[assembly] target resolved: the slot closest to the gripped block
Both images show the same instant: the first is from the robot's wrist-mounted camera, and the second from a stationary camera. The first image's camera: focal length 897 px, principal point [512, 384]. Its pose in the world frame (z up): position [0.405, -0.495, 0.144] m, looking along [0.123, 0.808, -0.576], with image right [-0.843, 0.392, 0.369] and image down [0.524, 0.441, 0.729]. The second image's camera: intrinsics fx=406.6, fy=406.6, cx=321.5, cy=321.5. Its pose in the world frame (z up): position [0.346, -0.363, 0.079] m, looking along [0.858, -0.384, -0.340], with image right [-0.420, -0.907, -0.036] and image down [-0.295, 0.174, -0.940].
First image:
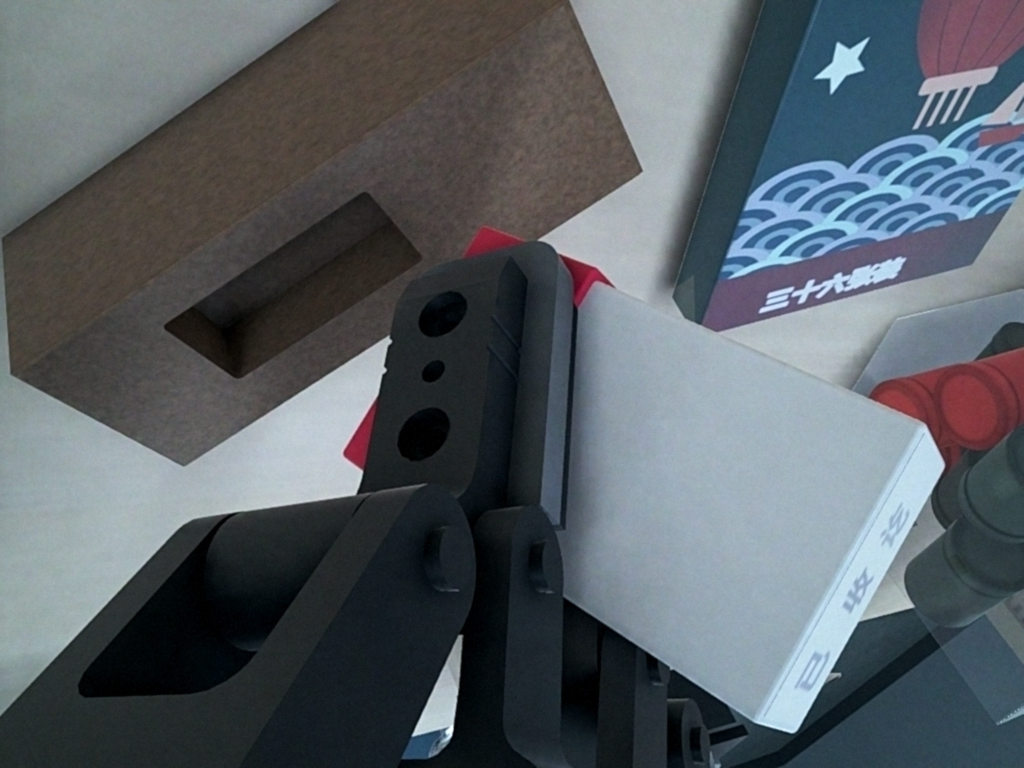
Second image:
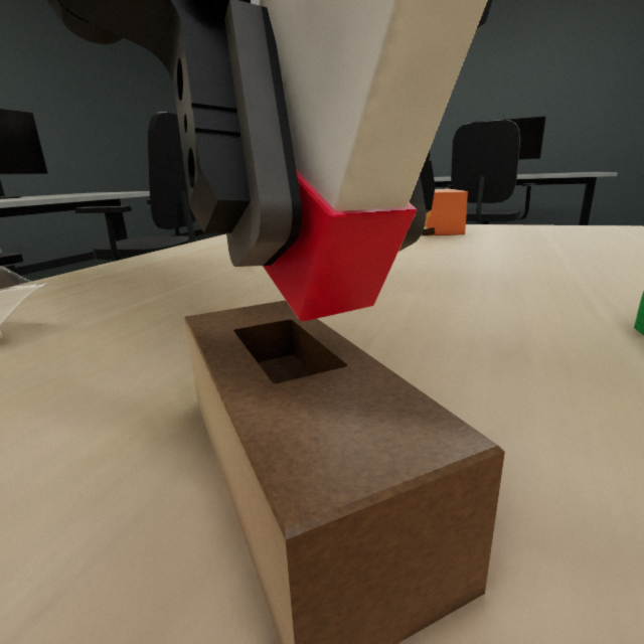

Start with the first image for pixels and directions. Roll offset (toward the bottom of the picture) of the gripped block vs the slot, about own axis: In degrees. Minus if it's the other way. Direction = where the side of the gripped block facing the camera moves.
8

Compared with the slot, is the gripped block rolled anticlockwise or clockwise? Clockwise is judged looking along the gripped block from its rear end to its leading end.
anticlockwise

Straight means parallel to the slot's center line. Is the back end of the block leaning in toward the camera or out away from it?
toward

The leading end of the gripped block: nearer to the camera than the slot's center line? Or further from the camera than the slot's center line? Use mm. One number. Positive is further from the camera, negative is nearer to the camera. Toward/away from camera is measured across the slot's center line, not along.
-3.4

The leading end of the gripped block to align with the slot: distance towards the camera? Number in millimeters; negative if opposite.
-3.4

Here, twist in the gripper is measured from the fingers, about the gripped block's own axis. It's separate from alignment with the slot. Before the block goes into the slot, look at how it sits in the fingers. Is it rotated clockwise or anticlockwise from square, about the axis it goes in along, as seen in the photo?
It's rotated anticlockwise from square.

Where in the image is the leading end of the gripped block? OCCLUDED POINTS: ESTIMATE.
[447, 362]

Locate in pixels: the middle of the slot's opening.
[297, 291]

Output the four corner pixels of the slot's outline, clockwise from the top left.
[160, 326], [365, 189], [424, 259], [238, 380]

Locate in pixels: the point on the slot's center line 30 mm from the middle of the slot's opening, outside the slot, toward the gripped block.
[344, 428]

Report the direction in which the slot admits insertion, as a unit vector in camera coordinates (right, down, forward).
[-0.37, -0.73, 0.58]

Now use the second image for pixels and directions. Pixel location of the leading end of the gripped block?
[294, 254]

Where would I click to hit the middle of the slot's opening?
[284, 345]

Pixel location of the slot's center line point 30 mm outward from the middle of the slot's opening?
[276, 236]

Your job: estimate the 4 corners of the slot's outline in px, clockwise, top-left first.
[232, 329], [291, 319], [348, 366], [273, 384]

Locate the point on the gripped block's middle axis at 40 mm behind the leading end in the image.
[348, 37]

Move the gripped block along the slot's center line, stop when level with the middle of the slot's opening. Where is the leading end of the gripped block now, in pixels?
[301, 372]

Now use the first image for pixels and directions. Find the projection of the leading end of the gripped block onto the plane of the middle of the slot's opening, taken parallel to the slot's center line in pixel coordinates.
[391, 240]

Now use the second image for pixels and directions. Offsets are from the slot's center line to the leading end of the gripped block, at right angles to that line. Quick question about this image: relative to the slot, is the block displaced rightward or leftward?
It's displaced rightward.

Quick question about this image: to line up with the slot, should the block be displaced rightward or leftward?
It should be displaced leftward.

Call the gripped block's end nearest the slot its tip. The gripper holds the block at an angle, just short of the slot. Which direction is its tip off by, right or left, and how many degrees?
Left, 14 degrees

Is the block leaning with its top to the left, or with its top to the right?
Top to the right
